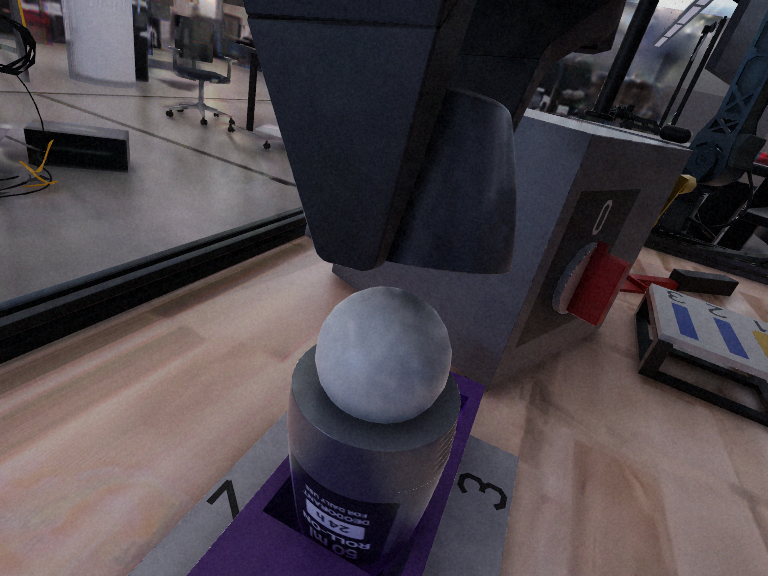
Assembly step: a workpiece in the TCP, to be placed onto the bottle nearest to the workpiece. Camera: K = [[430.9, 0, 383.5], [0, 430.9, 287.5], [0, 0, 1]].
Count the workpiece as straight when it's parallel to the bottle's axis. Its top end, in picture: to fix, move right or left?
right
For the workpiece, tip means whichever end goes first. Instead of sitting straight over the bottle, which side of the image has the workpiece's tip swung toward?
Right
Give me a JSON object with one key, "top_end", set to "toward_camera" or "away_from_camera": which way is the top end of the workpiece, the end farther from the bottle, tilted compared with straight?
{"top_end": "away_from_camera"}
